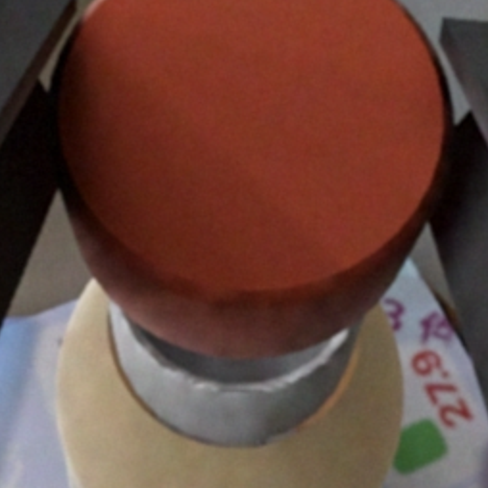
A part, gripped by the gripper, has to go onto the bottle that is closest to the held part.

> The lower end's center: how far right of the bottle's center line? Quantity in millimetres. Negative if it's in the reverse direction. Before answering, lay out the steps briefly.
Lower end at (243, 177), bottle at (238, 265)
Gap along the axis ≈ 27.7 mm
Pushed straight on, it lands at (235, 279)
Its miss has a component of 1.8 px left
Scale that way ≈ 7.4 px/mm
Offset = 1.8 / 7.4 = 0.2 mm
So: -0.2
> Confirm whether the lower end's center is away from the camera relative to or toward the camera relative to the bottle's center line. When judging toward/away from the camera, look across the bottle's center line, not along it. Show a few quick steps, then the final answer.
Lower end at (243, 177), bottle at (238, 265)
Gap along the axis ≈ 27.7 mm
Pushed straight on, it lands at (235, 279)
Its miss has a component of 14.6 px toward the camera
Scale that way ≈ 6.95 px/mm
Offset = 14.6 / 6.95 = 2.1 mm
So: toward
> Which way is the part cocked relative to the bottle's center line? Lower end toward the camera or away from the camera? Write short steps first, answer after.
If it were straight, the part would be seen about 30° from end-on
It's seen about 22° from end-on
Its tail end leans 30 - 22 = 8° toward the camera, so its lower end points away from the camera
So: away
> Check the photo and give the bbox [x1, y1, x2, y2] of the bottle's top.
[105, 151, 369, 399]
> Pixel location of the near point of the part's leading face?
(228, 358)
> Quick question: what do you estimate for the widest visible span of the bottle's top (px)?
265 px
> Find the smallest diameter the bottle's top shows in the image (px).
247 px
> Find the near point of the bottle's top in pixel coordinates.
(227, 401)
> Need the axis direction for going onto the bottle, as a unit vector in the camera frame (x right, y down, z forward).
[-0.01, 0.63, 0.78]
